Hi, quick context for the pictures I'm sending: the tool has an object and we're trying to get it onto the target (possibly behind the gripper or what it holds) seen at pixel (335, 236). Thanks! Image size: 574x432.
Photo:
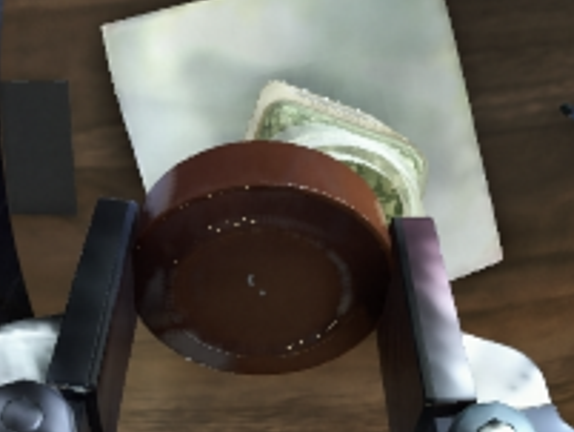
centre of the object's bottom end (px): [261, 246]
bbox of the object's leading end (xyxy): [135, 139, 386, 330]
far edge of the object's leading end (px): [288, 328]
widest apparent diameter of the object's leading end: 252 px
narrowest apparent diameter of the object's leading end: 191 px
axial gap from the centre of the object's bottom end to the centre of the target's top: 15.7 mm
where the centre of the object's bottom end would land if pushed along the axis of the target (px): [260, 223]

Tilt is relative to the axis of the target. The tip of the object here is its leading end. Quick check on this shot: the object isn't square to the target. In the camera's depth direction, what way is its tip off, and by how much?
Toward the camera, 23°

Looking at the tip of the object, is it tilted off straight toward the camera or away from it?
Toward

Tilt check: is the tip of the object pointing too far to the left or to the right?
right

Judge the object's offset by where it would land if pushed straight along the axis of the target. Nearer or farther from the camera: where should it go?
farther

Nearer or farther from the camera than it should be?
nearer
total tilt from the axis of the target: 23°
